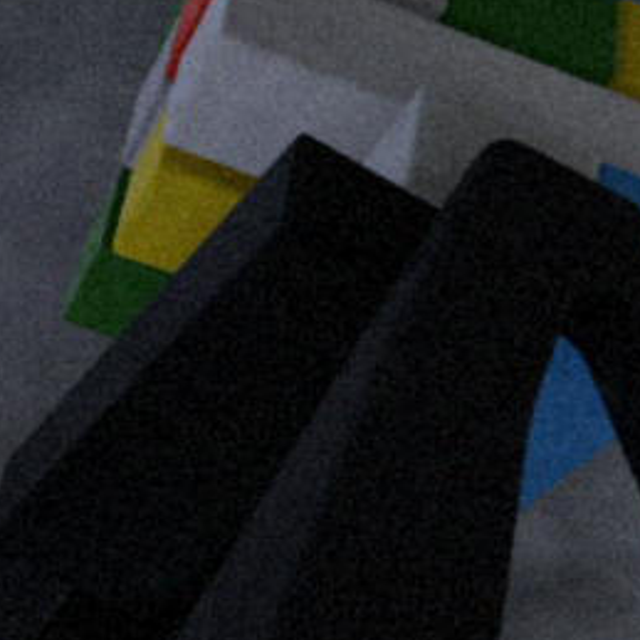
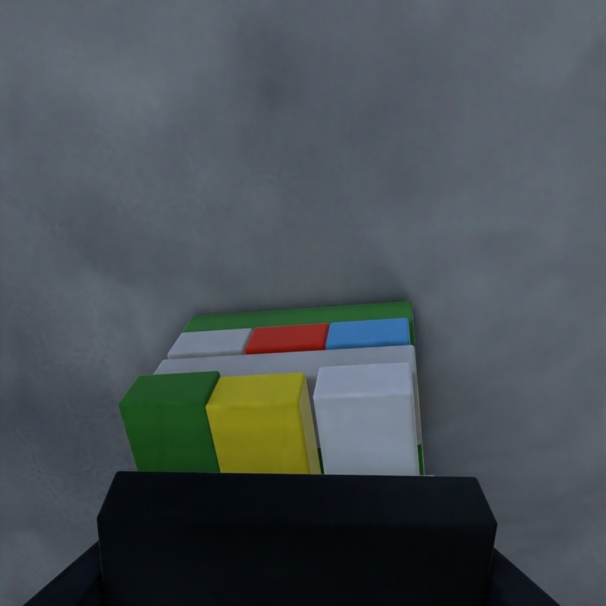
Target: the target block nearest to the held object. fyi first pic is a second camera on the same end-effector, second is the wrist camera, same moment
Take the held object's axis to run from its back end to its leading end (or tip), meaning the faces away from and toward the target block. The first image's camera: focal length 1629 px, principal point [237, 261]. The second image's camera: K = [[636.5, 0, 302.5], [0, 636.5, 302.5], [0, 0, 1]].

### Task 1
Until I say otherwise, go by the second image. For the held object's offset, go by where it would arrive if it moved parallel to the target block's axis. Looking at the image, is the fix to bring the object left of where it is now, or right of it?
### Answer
The fix is to bring it left.

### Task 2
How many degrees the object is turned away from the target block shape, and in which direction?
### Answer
10° clockwise

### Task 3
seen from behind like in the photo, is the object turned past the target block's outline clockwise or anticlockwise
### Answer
clockwise

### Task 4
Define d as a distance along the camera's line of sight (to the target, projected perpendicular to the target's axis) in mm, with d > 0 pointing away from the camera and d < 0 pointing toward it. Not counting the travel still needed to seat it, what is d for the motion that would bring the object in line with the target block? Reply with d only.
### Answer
2.2

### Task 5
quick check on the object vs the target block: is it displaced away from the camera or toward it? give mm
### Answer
toward the camera, 2.2 mm

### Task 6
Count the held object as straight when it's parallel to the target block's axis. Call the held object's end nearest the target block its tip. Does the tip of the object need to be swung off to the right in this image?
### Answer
Yes.

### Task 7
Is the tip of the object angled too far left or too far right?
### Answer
Too far left

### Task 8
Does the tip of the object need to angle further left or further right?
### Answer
Further right

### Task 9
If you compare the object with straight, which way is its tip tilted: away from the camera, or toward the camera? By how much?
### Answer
Away from the camera, 5 degrees

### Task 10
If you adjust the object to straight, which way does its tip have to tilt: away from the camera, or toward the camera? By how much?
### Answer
Toward the camera, 5 degrees
